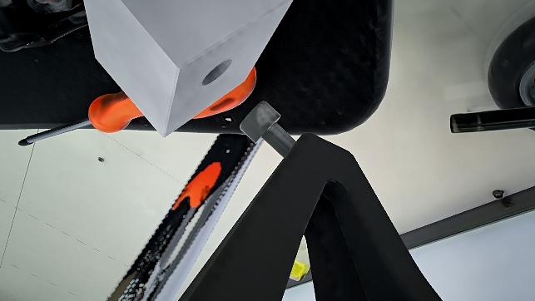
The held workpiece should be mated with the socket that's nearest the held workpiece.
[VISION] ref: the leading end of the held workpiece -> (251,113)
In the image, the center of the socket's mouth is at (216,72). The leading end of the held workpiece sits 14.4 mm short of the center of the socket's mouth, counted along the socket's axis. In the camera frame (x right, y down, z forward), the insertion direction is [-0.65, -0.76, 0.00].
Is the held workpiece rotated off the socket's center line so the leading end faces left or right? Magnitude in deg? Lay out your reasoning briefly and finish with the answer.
Leading end at (251,113)
10 mm back along its center line: (279,140)
If it were straight, that would be at (276,143)
The difference has a component of 4.8 px right
At about 3.89 px/mm, that's 4.8 / 3.89 = 1.2 mm
Its back end leans asin(1.2 / 10) = 7° that way, so its leading end points left
Answer: left, 7°
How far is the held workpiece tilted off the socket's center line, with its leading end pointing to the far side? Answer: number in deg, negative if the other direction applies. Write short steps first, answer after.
If it were straight, the held workpiece would be seen about 84° from end-on
It's seen about 83° from end-on
Its back end leans 84 - 83 = 1° to the near side, so its leading end points to the far side
Answer: 1
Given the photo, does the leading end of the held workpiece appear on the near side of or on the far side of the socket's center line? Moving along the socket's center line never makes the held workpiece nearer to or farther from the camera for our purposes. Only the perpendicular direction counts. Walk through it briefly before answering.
Leading end at (251,113), socket at (216,72)
Gap along the axis ≈ 14.4 mm
Pushed straight in, it lands at (214,70)
Its miss has a component of 2.6 px to the near side
Scale that way ≈ 0.95 px/mm
Offset = 2.6 / 0.95 = 2.7 mm
Answer: near side
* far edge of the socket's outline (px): (219,76)
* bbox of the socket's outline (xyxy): [201, 59, 231, 85]
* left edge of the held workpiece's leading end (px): (238,127)
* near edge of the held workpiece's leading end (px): (249,112)
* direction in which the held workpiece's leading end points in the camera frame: [-0.73, -0.68, 0.01]
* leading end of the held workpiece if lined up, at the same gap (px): (252,114)
